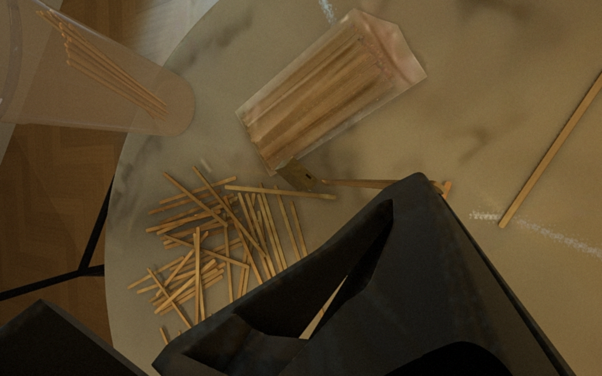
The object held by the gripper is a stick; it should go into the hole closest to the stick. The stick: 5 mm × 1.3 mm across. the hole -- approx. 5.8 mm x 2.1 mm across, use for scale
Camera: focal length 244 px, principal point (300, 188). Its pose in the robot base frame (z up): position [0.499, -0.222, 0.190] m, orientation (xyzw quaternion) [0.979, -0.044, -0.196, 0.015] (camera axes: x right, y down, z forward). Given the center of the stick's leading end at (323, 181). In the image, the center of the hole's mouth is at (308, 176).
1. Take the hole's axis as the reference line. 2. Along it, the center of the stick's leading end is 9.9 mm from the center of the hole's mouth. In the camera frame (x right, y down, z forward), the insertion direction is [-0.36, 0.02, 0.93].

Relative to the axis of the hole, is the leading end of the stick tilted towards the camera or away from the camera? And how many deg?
Away, 13°
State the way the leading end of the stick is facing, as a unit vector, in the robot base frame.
[-0.52, 0.04, -0.85]
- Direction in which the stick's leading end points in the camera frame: [-0.16, -0.04, 0.99]
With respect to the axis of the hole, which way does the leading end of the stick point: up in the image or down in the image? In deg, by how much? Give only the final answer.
Up, 2°
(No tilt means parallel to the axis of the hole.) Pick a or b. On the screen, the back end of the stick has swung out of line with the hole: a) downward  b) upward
a
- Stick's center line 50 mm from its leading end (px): (344, 182)
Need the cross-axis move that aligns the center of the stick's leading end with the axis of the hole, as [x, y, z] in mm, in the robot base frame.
[-6.4, 5.2, 6.2]
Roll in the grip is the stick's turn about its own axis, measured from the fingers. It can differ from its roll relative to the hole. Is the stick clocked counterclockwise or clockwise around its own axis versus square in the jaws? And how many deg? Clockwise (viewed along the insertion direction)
Can't tell exactly from this view: probably between 10° clockwise and 33° counterclockwise. I'd look again from closer, or from another side.
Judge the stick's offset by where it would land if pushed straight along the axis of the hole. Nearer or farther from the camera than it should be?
farther
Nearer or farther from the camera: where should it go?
nearer
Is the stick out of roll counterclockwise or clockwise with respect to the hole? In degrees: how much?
Unclear from this view: somewhere between 32° clockwise and 11° counterclockwise. A closer look or another angle would help.
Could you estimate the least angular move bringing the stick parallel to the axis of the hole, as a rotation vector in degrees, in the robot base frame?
[-2, 13, 2]
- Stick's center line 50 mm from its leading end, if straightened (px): (359, 177)
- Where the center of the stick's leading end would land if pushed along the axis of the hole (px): (318, 181)
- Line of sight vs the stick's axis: 14°
